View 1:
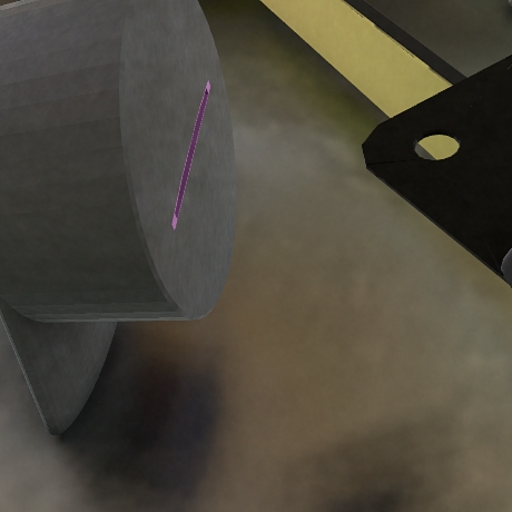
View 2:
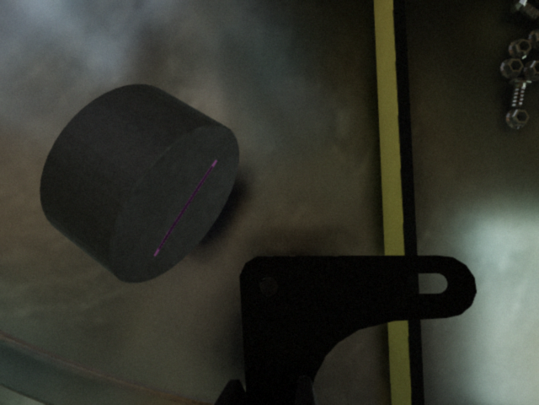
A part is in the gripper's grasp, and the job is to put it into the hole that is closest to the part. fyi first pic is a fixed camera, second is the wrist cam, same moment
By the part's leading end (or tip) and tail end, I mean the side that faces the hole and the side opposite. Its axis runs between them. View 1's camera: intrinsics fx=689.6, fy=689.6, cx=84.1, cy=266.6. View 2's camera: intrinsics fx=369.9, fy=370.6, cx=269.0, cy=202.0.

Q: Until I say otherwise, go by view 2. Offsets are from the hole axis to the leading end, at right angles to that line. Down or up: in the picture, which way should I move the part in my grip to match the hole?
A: up
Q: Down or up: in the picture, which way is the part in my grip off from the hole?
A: down
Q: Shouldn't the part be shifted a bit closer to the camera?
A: Yes
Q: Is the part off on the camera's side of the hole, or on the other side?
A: the other side
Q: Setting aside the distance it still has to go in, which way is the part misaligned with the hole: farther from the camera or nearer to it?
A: Farther
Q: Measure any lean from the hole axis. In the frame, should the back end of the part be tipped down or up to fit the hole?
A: up
